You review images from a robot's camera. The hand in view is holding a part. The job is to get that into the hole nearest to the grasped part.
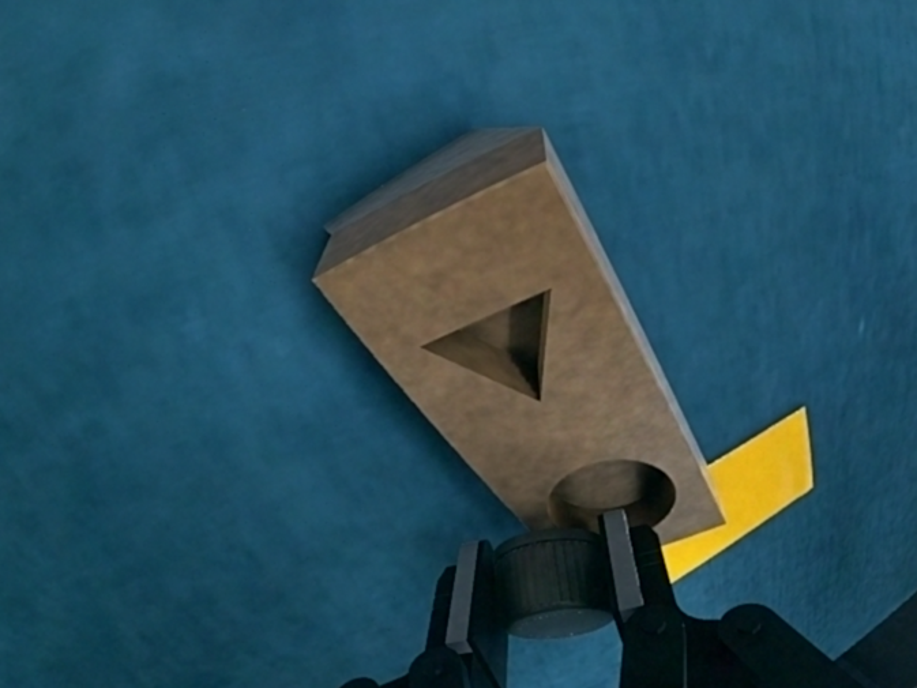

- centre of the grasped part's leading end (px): (550,552)
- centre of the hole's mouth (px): (612,503)
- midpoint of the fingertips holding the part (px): (551,568)
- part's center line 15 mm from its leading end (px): (558,607)
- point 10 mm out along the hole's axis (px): (617,533)
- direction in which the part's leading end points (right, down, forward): [-0.17, -0.80, 0.57]
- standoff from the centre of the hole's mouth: 12.2 mm
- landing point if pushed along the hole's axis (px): (546,514)

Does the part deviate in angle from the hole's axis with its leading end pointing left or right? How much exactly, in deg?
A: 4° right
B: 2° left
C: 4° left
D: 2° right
B

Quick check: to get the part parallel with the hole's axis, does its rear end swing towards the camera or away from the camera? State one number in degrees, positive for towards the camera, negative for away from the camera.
11

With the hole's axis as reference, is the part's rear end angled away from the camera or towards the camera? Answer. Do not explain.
away

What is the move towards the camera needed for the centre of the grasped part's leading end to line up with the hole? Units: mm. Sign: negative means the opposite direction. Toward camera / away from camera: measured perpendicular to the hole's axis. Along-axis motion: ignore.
1.2

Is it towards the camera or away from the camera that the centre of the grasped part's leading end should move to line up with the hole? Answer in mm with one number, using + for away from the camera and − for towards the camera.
-1.2
